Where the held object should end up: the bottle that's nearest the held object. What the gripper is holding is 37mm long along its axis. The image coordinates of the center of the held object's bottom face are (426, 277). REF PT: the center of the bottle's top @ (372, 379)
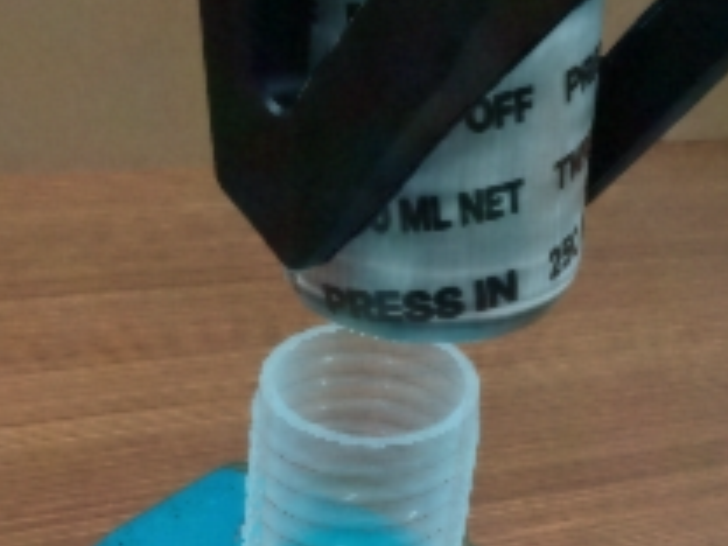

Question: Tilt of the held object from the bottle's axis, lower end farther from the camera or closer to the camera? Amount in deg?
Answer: 3° closer
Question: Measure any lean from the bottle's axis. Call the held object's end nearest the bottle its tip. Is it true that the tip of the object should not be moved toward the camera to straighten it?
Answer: Yes
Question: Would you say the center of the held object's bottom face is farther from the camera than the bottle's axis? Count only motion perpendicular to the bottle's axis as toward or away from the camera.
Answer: Yes
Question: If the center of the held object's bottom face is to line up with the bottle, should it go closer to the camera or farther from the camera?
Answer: Closer
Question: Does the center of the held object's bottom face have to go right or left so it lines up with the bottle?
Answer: Left
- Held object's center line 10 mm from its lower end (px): (433, 193)
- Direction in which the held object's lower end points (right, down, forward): [-0.12, 0.94, 0.31]
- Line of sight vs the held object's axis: 63°
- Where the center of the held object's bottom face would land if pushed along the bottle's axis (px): (417, 358)
